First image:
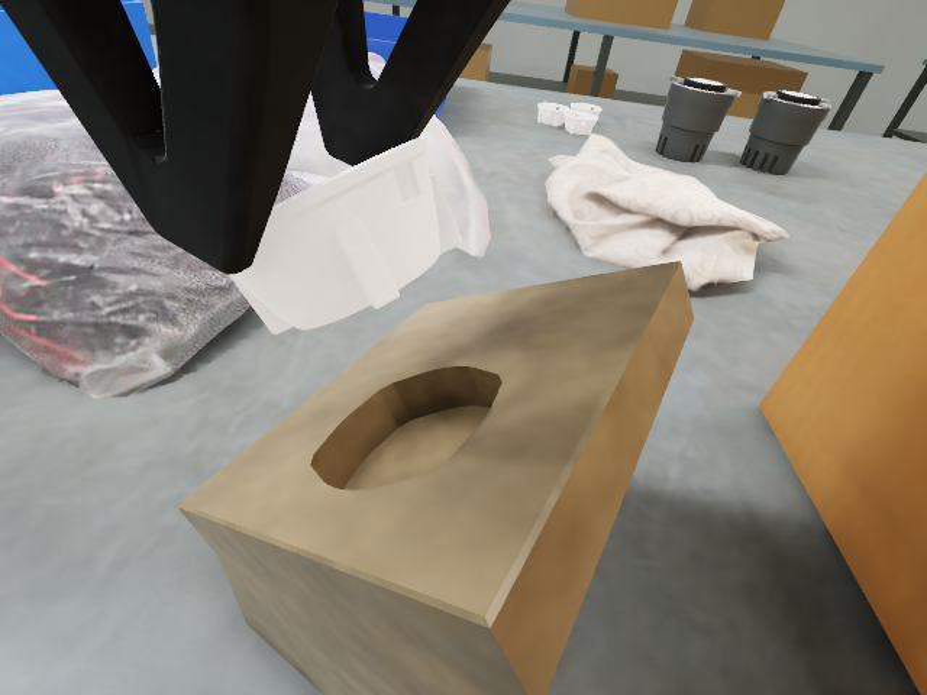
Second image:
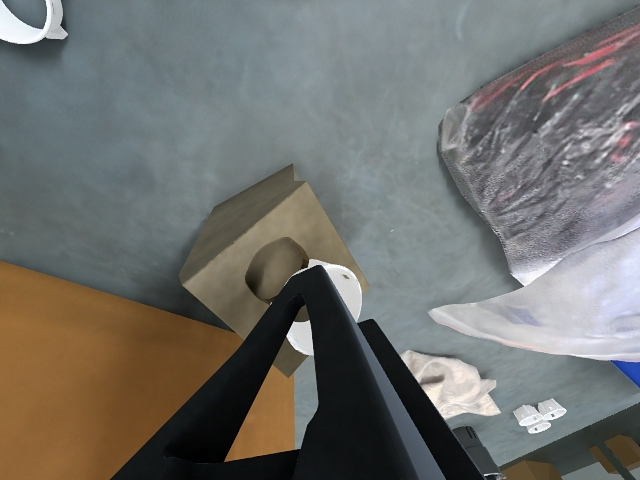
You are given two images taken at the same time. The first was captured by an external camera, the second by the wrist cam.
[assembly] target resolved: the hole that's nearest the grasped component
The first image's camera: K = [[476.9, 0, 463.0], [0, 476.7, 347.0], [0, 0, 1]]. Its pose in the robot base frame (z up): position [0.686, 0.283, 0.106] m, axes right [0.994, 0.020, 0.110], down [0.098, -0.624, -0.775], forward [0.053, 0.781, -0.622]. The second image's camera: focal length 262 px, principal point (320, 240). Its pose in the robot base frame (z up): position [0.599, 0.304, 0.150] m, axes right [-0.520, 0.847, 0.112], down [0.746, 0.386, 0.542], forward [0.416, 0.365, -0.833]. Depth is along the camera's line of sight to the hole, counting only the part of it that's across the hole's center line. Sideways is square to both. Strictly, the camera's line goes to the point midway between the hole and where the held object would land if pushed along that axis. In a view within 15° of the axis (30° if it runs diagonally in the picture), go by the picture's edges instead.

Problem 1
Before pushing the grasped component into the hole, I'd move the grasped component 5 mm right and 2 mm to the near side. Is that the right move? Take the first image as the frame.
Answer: No. That move goes the wrong way. Swing the grasped component's back end 2.2 degrees right, pivoting on its leading end. Shift the grasped component 5 mm left and 2 mm to the near side. Then guide it straight in.
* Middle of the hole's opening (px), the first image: (405, 419)
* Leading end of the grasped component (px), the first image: (368, 287)
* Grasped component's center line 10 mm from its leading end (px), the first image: (338, 234)
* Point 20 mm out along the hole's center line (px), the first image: (356, 326)
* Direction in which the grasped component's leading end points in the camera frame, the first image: [0.42, 0.83, 0.37]
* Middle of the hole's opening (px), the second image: (280, 272)
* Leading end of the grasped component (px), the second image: (306, 296)
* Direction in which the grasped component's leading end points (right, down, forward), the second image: [-0.55, -0.15, 0.82]
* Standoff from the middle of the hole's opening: 25 mm
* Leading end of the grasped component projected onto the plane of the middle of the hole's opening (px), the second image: (283, 280)
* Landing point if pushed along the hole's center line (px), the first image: (426, 403)
